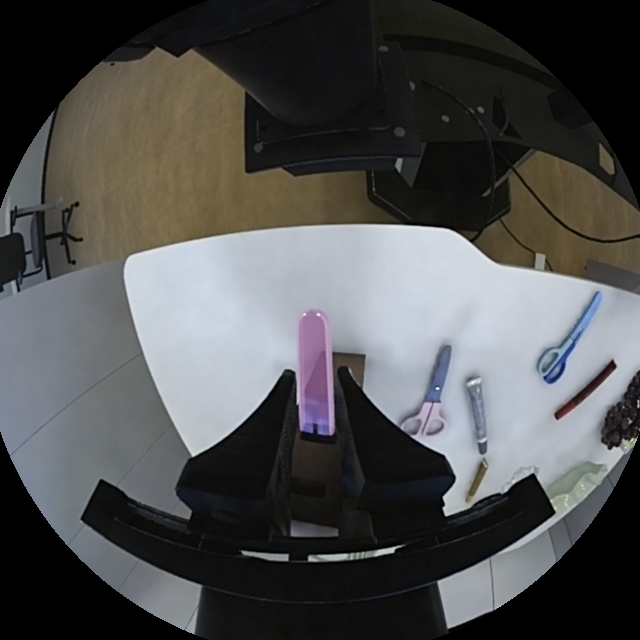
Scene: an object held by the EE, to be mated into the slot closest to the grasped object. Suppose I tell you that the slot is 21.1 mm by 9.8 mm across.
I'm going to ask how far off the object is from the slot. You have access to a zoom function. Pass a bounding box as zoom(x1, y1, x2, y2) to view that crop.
zoom(250, 270, 430, 450)
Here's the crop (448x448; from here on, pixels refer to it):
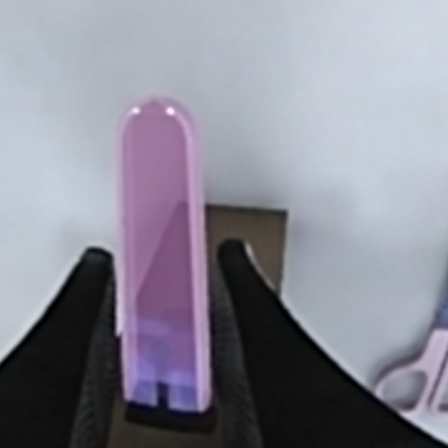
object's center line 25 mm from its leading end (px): (164, 309)
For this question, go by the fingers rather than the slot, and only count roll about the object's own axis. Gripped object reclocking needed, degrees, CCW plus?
+14.6°
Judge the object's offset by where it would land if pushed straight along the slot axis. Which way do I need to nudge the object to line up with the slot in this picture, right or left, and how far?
Right, 0.9 mm
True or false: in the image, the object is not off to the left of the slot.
False
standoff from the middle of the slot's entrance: 5.0 mm
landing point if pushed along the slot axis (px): (167, 409)
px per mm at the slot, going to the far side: 3.2
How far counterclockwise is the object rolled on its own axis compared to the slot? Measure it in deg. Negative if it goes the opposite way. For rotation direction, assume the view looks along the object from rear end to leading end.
-1.1
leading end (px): (167, 394)
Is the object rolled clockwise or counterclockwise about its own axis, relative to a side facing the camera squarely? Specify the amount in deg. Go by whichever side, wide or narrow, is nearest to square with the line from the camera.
15.2° clockwise
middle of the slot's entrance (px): (171, 414)
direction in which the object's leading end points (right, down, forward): [0.02, 0.94, 0.34]
